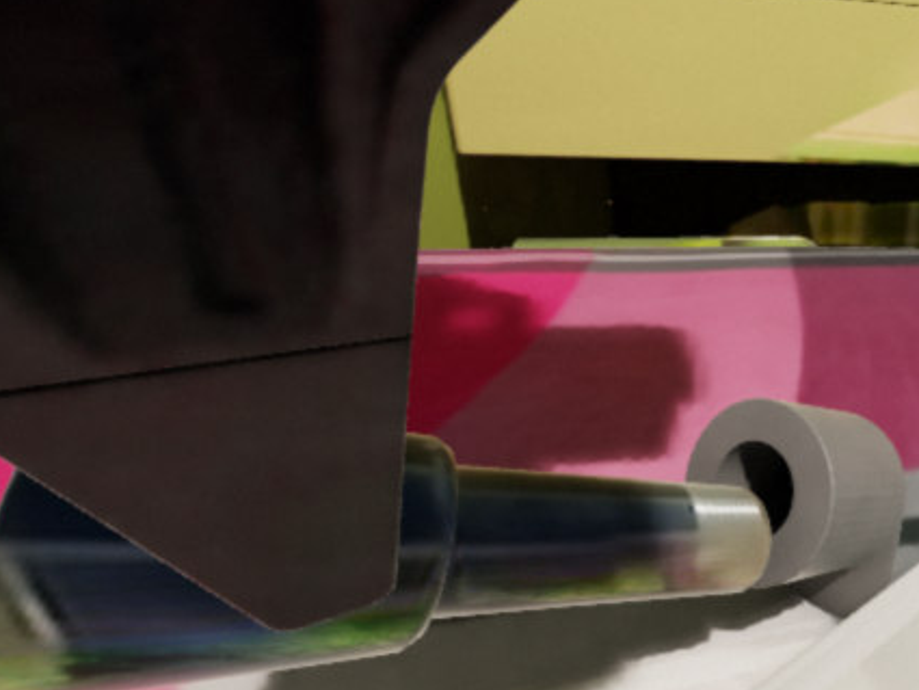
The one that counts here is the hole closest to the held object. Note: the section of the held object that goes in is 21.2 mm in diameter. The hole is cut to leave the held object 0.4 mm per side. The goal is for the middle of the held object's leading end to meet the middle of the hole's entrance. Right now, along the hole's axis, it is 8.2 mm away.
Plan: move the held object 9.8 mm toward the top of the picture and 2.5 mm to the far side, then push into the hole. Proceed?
No. Swing the held object's back end 5.3 deg toward the bottom of the picture and 13.8 deg to the near side, pivoting on its leading end. Then make that move, and guide it straight in.
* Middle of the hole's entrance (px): (752, 490)
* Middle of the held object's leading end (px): (741, 538)
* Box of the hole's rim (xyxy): [714, 440, 793, 541]
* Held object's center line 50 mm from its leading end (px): (481, 537)
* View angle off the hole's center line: 37.3 deg
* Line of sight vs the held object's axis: 52.2 deg
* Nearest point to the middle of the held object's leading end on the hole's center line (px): (728, 491)
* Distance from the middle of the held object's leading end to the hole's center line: 10.1 mm
